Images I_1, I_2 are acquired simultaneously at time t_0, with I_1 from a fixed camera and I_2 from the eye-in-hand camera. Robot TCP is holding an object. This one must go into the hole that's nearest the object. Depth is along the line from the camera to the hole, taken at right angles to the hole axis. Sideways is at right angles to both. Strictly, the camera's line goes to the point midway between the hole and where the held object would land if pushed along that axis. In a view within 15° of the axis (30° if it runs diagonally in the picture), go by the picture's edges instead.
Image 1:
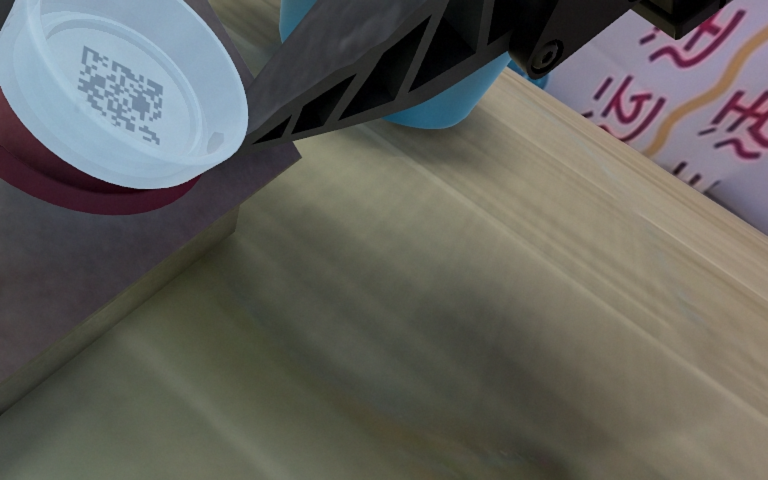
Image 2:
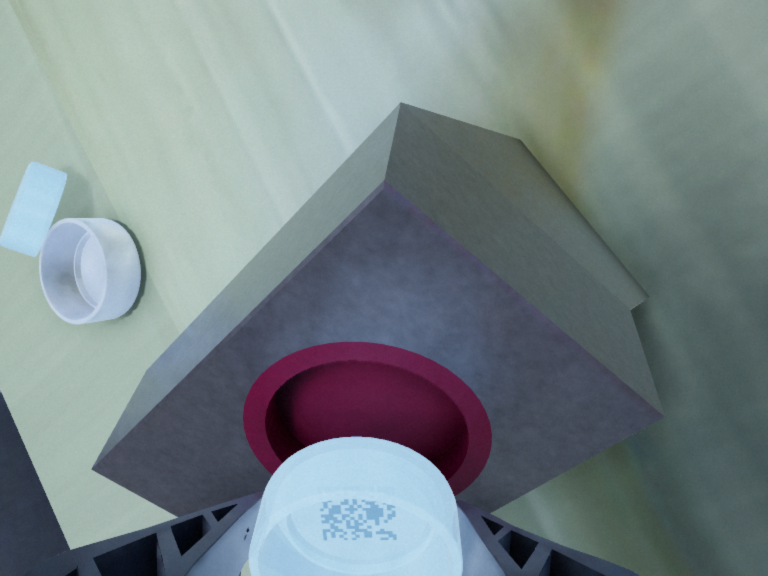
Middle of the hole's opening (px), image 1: [100, 100]
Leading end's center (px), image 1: [120, 101]
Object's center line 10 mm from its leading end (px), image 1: [153, 72]
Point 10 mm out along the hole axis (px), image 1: [122, 78]
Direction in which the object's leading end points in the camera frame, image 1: [-0.83, 0.27, 0.49]
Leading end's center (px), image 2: [359, 506]
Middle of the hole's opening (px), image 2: [365, 437]
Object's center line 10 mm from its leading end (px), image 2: [356, 556]
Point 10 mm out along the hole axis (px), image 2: [358, 483]
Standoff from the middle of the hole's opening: 11.0 mm
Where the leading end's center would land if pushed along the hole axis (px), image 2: [367, 455]
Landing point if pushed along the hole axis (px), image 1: [96, 123]
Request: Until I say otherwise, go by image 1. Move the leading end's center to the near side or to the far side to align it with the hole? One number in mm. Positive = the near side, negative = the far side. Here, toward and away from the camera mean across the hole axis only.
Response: -4.3
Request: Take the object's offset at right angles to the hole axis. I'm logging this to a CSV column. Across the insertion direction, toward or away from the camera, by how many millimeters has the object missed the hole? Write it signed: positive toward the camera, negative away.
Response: 4.3
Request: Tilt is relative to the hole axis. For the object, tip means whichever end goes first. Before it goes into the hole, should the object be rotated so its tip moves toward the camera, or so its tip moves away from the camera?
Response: It should be rotated so its tip moves away from the camera.
